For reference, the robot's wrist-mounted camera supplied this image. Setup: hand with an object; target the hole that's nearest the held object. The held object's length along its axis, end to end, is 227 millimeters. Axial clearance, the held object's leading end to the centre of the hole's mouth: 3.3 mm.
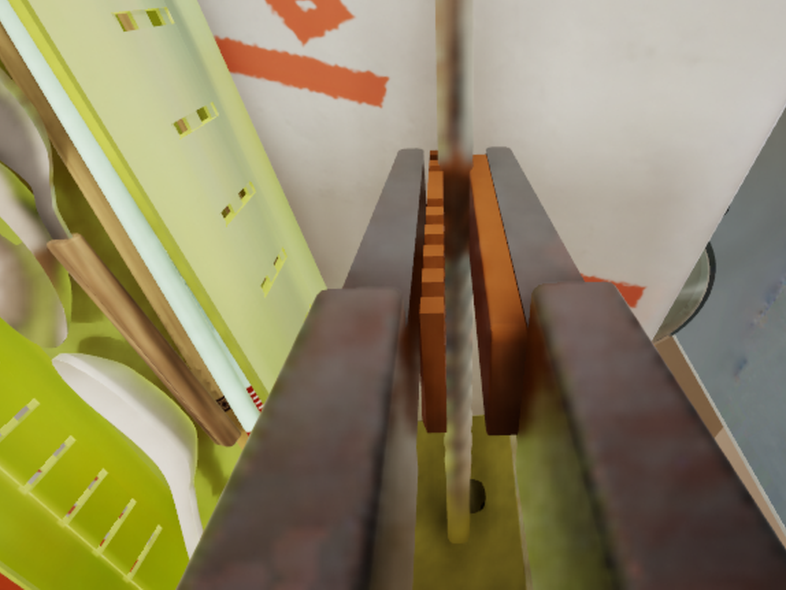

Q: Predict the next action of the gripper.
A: Tilt the object's back end 10° left and 23° down in the image, pivoting on its leading end. Shift the object 2.8 mm right and 7.6 mm up in the image. Then guide it straight in.
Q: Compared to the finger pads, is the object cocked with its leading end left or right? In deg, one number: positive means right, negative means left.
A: 0
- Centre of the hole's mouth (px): [471, 496]
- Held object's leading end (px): [458, 532]
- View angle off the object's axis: 27°
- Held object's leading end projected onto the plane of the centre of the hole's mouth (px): [461, 534]
